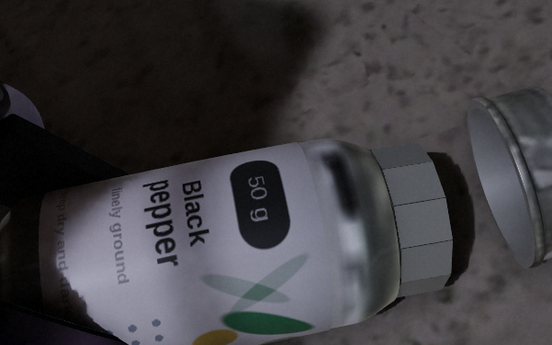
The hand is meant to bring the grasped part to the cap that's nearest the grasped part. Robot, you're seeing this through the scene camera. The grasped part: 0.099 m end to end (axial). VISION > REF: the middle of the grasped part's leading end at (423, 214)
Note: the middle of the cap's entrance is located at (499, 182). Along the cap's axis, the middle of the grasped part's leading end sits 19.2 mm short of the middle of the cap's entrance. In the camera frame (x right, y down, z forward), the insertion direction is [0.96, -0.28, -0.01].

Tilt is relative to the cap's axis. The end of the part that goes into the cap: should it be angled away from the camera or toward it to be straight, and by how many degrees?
Toward the camera, 10°
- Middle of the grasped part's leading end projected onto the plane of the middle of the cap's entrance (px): (498, 192)

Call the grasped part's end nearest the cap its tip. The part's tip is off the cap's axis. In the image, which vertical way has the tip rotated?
Down

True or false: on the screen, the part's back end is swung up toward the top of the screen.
True

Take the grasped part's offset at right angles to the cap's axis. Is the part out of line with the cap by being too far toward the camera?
No
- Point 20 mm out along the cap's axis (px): (420, 205)

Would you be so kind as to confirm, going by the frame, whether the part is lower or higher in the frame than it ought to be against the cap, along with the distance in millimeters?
Lower, 2 mm
